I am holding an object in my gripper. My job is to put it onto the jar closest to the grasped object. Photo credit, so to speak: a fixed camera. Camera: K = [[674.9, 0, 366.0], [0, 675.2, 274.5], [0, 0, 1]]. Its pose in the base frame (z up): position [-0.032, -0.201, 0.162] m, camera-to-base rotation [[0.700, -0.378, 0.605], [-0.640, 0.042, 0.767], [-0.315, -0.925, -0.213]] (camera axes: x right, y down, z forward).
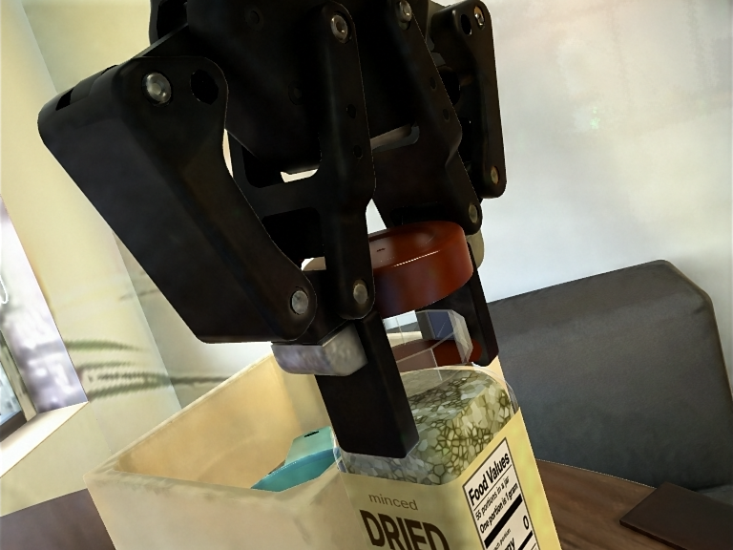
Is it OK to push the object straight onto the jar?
No. Tilt the object's tail end 3° farther from the camera, pivoting on its bottom. Shift the object 3.2 mm left and 3.0 mm farther from the camera. Then slide it straight on.

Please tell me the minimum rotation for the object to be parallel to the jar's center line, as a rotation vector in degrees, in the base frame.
[-3, 0, 0]

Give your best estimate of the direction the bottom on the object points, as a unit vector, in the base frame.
[0.00, 0.06, -1.00]

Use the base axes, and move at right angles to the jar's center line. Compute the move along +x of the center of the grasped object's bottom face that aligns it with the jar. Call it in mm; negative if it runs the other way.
-0.6

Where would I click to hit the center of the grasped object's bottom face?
(392, 289)

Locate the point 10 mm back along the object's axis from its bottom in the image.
(381, 254)

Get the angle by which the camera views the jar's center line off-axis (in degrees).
72°

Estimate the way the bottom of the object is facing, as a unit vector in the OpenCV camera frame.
[0.28, 0.92, 0.26]

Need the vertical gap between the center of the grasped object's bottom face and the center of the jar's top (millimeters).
14.0 mm

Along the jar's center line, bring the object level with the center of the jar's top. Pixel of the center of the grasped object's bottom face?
(407, 337)

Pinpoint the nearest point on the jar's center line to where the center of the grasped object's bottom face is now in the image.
(379, 290)
